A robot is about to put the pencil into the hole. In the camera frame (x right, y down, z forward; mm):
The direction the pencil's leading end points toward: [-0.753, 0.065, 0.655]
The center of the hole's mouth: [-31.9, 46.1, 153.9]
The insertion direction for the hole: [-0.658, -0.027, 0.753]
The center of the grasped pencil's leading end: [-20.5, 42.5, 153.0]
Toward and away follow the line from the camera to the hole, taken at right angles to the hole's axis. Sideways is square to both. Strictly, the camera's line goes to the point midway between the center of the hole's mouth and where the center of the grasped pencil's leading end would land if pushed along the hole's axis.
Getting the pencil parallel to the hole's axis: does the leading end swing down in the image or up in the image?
Up

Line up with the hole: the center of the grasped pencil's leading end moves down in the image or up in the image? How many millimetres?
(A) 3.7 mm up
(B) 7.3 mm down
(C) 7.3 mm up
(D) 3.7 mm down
B

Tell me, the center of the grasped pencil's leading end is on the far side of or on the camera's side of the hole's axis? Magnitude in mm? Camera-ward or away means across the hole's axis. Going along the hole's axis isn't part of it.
Far side, 4.9 mm

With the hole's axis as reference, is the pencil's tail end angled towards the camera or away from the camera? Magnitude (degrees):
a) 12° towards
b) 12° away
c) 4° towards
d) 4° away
d
